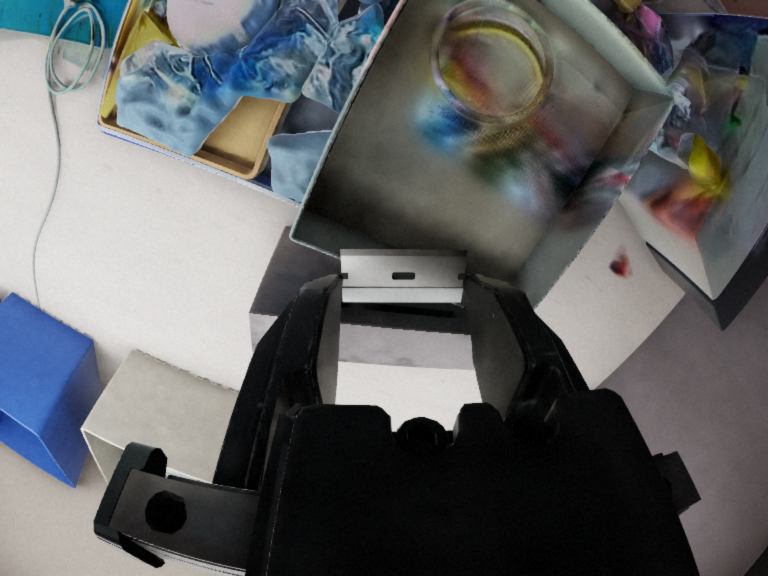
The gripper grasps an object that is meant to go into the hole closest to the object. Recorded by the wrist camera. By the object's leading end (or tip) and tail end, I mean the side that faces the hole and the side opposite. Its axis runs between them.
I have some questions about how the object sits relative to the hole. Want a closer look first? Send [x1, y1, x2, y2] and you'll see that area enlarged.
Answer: [270, 190, 530, 450]
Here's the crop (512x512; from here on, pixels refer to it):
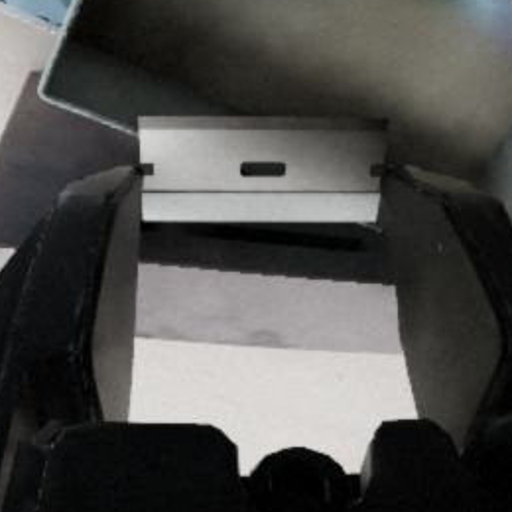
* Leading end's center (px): (260, 221)
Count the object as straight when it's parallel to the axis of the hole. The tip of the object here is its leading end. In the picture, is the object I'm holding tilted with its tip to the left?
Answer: No
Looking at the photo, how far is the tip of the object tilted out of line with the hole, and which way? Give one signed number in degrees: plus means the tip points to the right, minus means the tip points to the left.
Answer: 10°
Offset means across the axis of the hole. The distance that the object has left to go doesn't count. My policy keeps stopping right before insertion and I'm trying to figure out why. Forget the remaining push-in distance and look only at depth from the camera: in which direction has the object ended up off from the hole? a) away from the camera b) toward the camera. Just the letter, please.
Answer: b
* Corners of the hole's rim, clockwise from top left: (138, 215), (362, 239), (367, 253), (137, 230)
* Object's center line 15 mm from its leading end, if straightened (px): (280, 144)
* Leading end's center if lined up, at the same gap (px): (263, 203)
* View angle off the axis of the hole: 54°
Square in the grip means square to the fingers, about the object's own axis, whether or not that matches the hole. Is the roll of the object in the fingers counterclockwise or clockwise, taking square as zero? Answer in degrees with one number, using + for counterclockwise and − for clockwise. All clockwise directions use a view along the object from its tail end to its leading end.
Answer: 0
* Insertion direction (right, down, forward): [-0.18, 0.81, 0.55]
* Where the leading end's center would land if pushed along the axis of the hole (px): (252, 253)
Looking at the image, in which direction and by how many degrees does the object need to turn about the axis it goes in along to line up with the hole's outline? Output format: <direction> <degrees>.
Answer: counterclockwise 3
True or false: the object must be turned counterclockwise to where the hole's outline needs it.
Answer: True
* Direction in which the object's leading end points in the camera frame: [-0.01, 0.84, 0.55]
